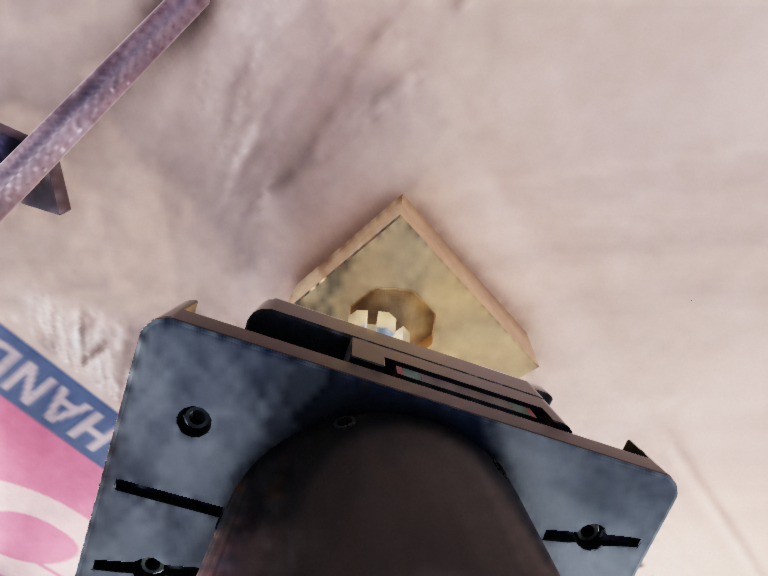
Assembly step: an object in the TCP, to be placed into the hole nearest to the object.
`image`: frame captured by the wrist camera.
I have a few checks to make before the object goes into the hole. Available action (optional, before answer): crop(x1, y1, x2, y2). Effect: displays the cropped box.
crop(250, 250, 460, 460)
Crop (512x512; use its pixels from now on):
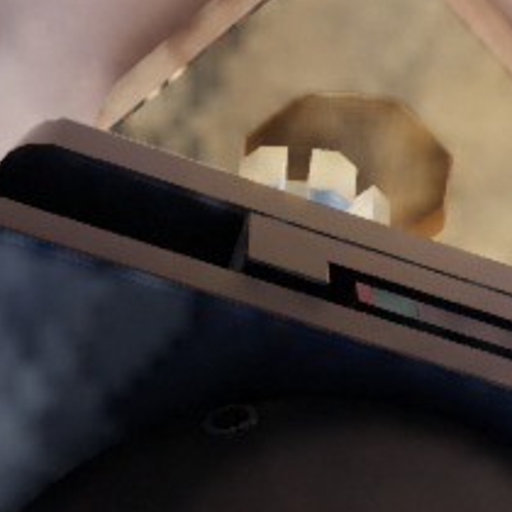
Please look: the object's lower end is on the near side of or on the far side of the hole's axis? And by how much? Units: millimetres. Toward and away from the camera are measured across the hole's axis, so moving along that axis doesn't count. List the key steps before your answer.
Leading end at x=297, y=223, hole at x=343, y=185
Gap along the axis ≈ 2.0 mm
Pushed straight in, it lands at x=298, y=217
Its miss has a component of 37.2 px to the far side
Scale that way ≈ 4.91 px/mm
Offset = 37.2 / 4.91 = 7.6 mm
Answer: 7.6 mm to the far side
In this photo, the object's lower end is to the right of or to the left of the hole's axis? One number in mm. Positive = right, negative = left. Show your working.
Leading end at x=297, y=223, hole at x=343, y=185
Gap along the axis ≈ 2.0 mm
Pushed straight in, it lands at x=298, y=217
Its miss has a component of 41.0 px left
Scale that way ≈ 5.92 px/mm
Offset = 41.0 / 5.92 = 6.9 mm
Answer: -6.9
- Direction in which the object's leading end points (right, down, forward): [0.07, -0.48, 0.88]
